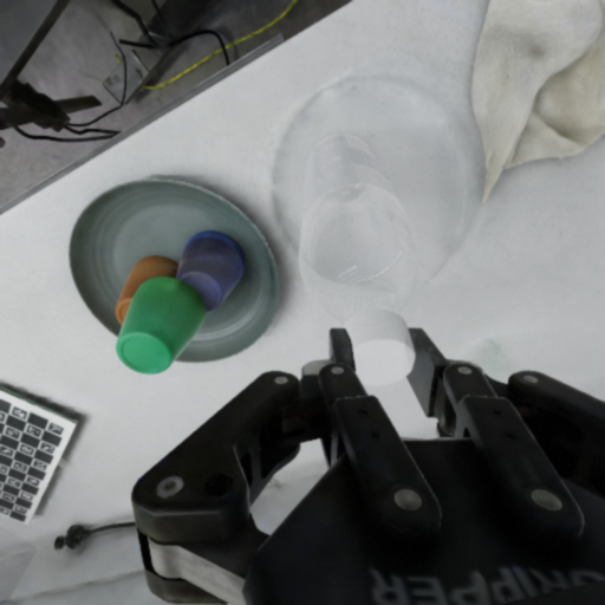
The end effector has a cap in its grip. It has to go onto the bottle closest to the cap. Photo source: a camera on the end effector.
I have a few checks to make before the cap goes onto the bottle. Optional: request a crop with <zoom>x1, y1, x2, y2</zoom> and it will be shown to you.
<zoom>320, 250, 460, 390</zoom>
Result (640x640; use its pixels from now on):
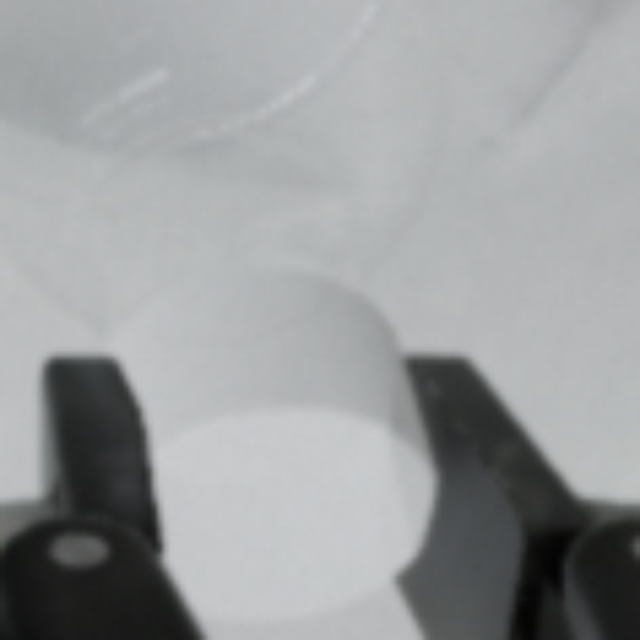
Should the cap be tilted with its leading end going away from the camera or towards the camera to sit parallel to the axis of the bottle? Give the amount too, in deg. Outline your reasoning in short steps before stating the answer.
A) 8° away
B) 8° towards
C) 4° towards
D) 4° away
Leading end at [246, 382]
10 mm back along its center line: [262, 459]
If it were straight, that would be at [260, 449]
The difference has a component of 11.6 px away from the camera
At about 8.31 px/mm, that's 11.6 / 8.31 = 1.4 mm
Its tail end leans asin(1.4 / 10) = 8° that way, so its leading end points towards the camera
Answer: A
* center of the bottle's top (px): [224, 260]
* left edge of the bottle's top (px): [70, 291]
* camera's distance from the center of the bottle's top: 18.9 cm
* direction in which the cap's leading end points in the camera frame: [0.00, -0.65, 0.76]
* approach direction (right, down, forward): [0.03, -0.54, 0.84]
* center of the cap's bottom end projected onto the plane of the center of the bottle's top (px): [224, 274]
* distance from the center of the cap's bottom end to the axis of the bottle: 1.7 mm
